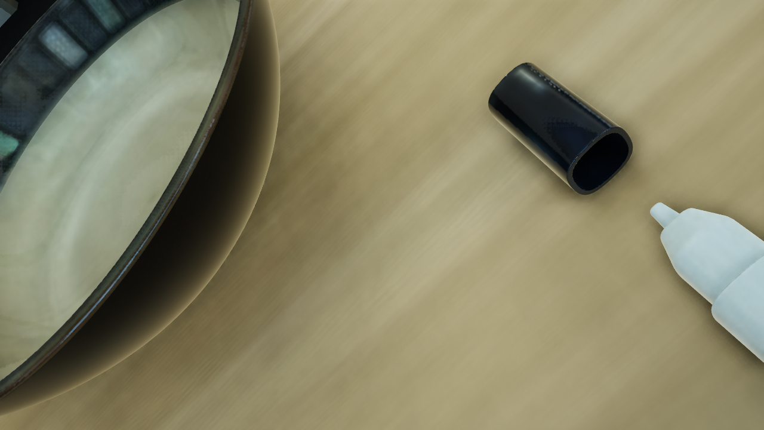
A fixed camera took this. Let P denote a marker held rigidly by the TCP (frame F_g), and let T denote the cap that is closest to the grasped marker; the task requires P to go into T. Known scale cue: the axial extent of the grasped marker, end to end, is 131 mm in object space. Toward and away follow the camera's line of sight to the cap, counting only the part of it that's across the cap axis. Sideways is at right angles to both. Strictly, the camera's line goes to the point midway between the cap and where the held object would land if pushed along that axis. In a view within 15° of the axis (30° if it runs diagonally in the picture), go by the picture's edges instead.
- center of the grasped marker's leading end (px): [653, 207]
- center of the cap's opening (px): [600, 162]
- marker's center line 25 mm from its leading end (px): [751, 285]
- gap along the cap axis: 18.3 mm
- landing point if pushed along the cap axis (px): [597, 161]
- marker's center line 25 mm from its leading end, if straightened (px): [751, 286]

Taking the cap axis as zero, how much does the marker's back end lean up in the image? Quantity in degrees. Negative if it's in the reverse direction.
1

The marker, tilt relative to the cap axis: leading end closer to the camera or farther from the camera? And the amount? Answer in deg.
farther, 1°

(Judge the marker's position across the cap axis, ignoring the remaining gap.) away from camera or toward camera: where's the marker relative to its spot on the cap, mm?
toward camera, 1.5 mm

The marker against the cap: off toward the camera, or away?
toward the camera
